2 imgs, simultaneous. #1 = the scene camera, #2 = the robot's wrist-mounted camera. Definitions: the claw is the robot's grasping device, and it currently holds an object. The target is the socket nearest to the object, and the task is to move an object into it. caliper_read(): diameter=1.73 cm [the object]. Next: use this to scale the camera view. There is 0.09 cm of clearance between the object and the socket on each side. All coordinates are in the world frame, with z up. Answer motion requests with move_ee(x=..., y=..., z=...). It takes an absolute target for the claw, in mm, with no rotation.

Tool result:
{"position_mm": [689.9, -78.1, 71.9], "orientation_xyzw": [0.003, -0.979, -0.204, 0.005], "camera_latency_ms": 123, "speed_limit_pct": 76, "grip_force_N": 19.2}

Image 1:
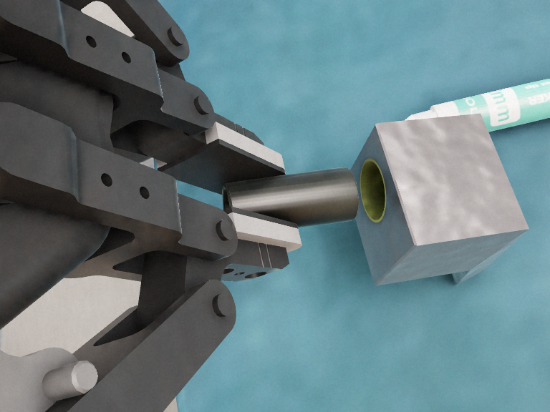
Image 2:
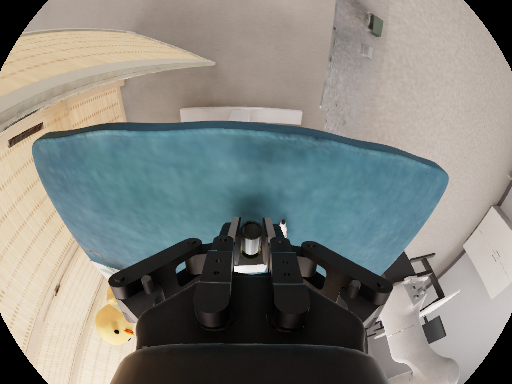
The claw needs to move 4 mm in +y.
move_ee(x=689.9, y=-74.1, z=71.9)
